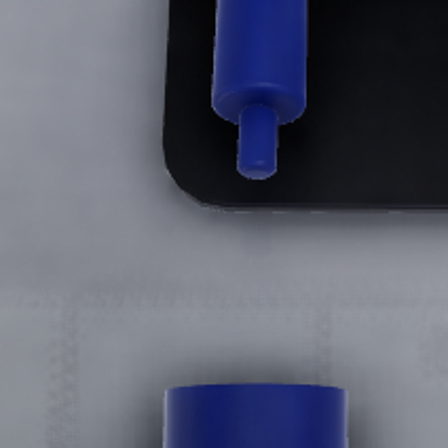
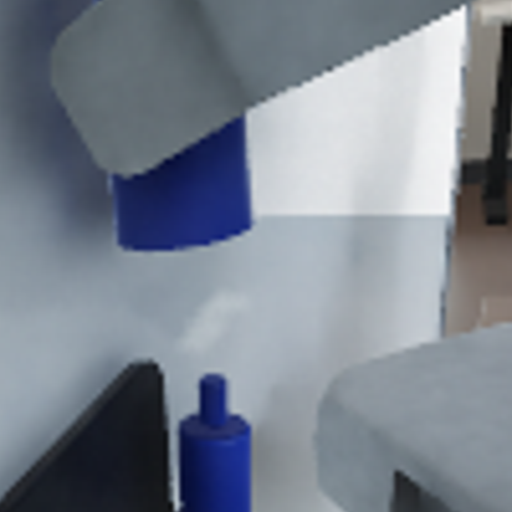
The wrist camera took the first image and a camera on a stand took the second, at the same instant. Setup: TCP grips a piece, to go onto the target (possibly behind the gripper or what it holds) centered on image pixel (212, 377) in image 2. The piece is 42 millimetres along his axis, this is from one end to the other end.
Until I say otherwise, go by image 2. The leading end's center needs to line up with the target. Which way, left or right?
Right
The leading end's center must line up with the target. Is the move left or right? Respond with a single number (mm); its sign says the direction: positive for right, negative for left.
3.2
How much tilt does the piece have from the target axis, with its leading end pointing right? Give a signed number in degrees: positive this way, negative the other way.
2
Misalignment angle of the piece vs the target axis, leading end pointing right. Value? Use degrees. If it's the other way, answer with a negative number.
2
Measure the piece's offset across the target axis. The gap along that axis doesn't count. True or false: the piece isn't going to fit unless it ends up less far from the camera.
True
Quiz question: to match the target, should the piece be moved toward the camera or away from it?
Toward it
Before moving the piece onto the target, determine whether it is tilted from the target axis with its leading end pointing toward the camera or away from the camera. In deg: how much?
0 degrees
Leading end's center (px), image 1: (255, 391)
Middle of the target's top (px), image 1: (256, 174)
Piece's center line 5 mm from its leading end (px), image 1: (255, 442)
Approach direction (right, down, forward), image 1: [0.00, -0.92, 0.39]
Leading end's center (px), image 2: (182, 231)
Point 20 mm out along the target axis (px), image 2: (207, 251)
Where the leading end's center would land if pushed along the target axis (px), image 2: (190, 375)
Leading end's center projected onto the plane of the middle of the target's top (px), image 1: (258, 184)
